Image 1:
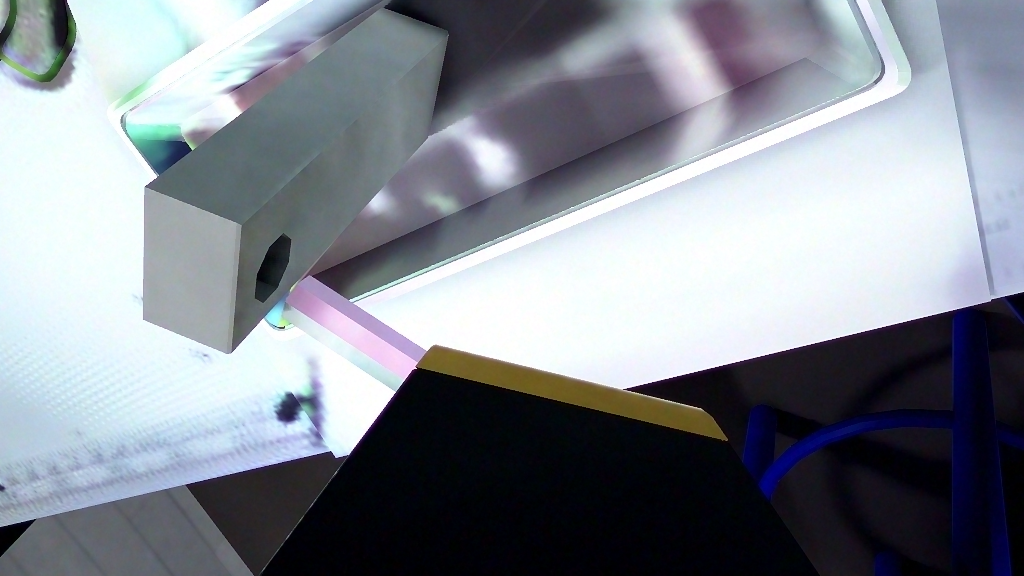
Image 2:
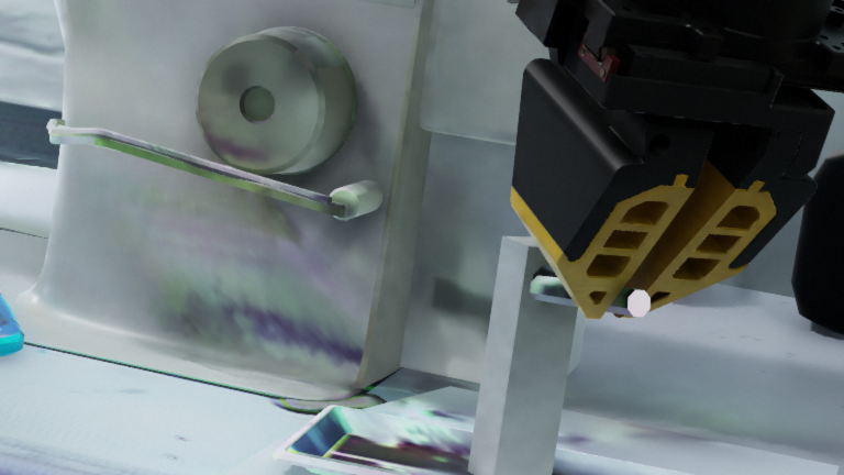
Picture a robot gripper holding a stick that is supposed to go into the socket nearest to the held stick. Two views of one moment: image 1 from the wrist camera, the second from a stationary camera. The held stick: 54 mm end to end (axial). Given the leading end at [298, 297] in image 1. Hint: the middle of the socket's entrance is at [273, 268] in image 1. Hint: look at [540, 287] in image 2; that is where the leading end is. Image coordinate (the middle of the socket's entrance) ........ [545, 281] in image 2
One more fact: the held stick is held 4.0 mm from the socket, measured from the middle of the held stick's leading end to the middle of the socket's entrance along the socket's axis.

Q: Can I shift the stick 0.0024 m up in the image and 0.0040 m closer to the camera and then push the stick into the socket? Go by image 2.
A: No. That move goes the wrong way. Swing the stick's tail end 7° down in the image and 9° farther from the camera, pivoting on its leading end. Shift the stick 0.0024 m up in the image and 0.0040 m farther from the camera. Then slide it straight in.
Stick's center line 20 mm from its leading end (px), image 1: [408, 369]
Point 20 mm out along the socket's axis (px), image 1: [398, 317]
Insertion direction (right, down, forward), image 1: [-0.93, -0.36, 0.12]
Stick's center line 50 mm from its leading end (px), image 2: [630, 302]
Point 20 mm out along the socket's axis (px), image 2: [584, 297]
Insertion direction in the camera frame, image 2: [-0.52, -0.21, 0.83]
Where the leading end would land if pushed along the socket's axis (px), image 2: [533, 284]
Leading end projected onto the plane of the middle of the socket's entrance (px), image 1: [274, 288]
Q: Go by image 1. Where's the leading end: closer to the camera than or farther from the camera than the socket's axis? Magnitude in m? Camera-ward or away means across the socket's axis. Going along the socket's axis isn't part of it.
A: Farther, 0.0038 m
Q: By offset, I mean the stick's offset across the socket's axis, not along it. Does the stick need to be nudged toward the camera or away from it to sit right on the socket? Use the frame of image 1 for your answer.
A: Toward it
